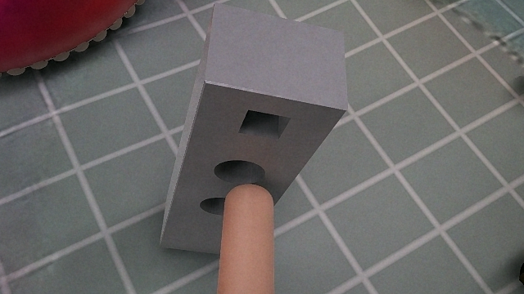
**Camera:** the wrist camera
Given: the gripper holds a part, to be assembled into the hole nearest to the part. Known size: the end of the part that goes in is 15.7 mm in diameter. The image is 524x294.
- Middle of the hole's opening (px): [239, 172]
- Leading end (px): [249, 195]
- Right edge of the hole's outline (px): [265, 174]
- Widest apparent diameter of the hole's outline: 51 px
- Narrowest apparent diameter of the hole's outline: 23 px
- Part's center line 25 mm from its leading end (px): [246, 259]
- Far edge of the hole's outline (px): [239, 183]
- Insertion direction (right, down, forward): [0.04, -0.86, 0.51]
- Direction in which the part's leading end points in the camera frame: [0.01, -0.67, 0.74]
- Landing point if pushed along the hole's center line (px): [250, 184]
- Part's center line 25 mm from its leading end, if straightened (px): [245, 270]

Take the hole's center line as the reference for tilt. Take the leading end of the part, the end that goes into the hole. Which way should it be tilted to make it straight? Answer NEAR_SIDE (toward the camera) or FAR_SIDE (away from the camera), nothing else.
NEAR_SIDE

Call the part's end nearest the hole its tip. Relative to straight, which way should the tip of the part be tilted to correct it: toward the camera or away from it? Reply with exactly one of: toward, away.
toward

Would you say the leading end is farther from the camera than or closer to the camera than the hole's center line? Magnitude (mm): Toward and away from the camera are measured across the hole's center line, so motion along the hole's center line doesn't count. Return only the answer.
Farther, 7.9 mm

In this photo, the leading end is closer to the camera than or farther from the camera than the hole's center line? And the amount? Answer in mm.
Farther, 7.9 mm
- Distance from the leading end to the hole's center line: 8.7 mm
